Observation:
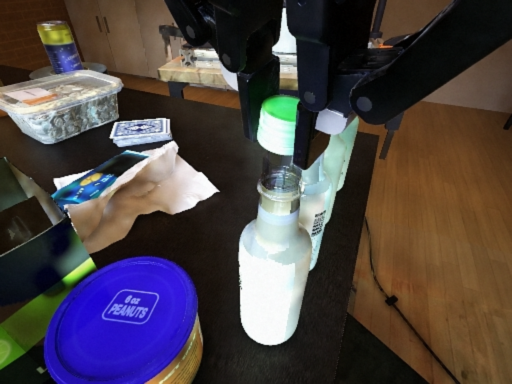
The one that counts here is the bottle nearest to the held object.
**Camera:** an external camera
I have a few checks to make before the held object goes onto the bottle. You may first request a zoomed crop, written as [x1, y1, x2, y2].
[230, 80, 340, 190]
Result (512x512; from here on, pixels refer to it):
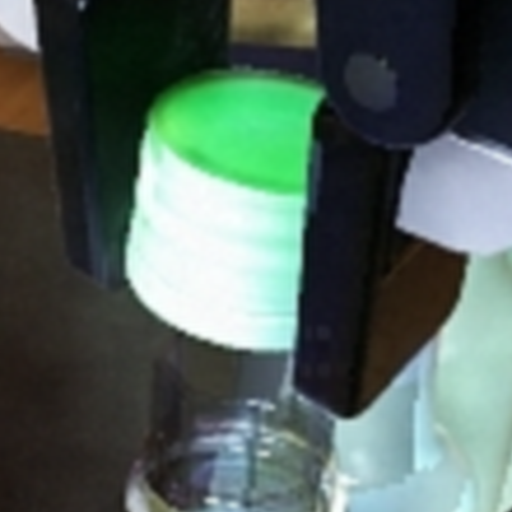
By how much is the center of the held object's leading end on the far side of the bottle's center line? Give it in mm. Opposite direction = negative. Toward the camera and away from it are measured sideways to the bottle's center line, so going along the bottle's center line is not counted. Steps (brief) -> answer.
Bottom at [245, 279], bottle at [248, 358]
Gap along the axis ≈ 7.4 mm
Pushed straight on, it lands at [239, 339]
Its miss has a component of 18.3 px to the far side
Scale that way ≈ 4.69 px/mm
Offset = 18.3 / 4.69 = 3.9 mm
Answer: 3.9
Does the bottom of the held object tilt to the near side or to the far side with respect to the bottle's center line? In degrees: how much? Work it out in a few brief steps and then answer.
Bottom at [245, 279]
10 mm back along its center line: [263, 196]
If it were straight, that would be at [252, 190]
The difference has a component of 3.7 px to the near side
At about 4.1 px/mm, that's 3.7 / 4.1 = 0.9 mm
Its upper end leans asin(0.9 / 10) = 5° that way, so its bottom points to the far side
Answer: 5 deg to the far side
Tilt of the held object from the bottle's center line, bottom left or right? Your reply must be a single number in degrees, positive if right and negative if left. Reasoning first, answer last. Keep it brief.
Bottom at [245, 279]
10 mm back along its center line: [263, 196]
If it were straight, that would be at [252, 190]
The difference has a component of 11.1 px right
At about 9.87 px/mm, that's 11.1 / 9.87 = 1.1 mm
Its upper end leans asin(1.1 / 10) = 6° that way, so its bottom points left
Answer: -6
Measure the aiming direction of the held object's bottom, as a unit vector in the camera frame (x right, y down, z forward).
[-0.12, 0.71, 0.69]
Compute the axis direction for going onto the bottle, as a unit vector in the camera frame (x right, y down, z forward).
[-0.02, 0.79, 0.62]
